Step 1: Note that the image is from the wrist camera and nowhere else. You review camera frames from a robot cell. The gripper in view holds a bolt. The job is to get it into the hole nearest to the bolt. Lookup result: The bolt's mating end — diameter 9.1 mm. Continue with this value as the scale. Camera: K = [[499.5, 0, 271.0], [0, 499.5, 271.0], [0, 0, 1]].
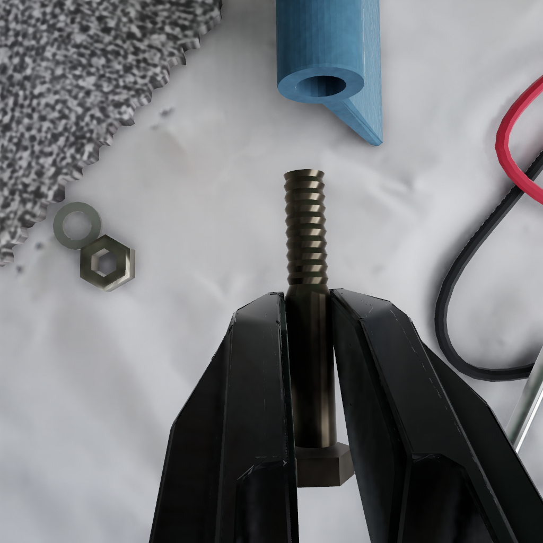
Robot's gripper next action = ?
Move the bolt 3.7 mm right and 2.6 mm closer to the camera. Then push it straight in.
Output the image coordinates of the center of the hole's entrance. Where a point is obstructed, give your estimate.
[320, 86]
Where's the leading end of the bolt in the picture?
[303, 175]
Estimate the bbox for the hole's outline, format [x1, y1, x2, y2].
[295, 75, 346, 96]
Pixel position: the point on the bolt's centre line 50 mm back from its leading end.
[312, 426]
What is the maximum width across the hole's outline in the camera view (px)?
51 px
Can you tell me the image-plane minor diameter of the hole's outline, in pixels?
21 px
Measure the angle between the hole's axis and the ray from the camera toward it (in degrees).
67 degrees
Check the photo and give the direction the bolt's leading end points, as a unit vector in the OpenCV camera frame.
[-0.03, -1.00, 0.08]
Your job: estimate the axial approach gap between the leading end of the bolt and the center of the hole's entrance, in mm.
17.0 mm
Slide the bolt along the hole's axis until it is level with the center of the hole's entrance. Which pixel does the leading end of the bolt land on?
[302, 93]
